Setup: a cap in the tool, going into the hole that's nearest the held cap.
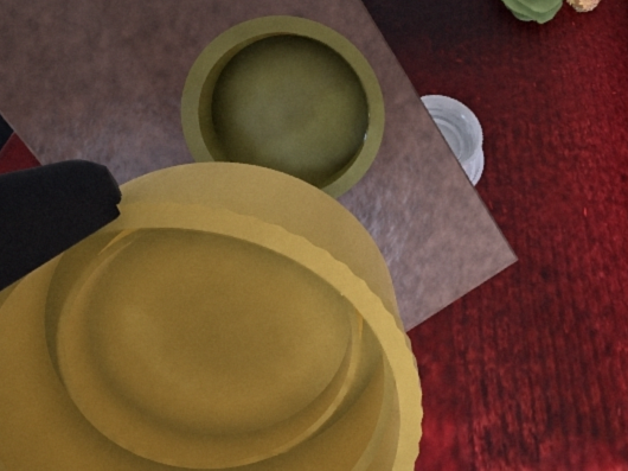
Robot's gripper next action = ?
Tilt the cap's rear end 4 deg toward the top of the picture, pivoting on its leading end. Move the cap 3.0 mm to the left and 12.2 mm toward the top of the picture. Then push it straight in.
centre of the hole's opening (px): (285, 116)
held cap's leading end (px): (229, 319)
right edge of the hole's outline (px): (369, 115)
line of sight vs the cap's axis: 35 deg
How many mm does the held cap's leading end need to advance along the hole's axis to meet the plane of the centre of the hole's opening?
Unclear when looking along the axis: probably 48 to 59 mm. A side view would settle it.
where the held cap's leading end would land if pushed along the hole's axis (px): (303, 176)
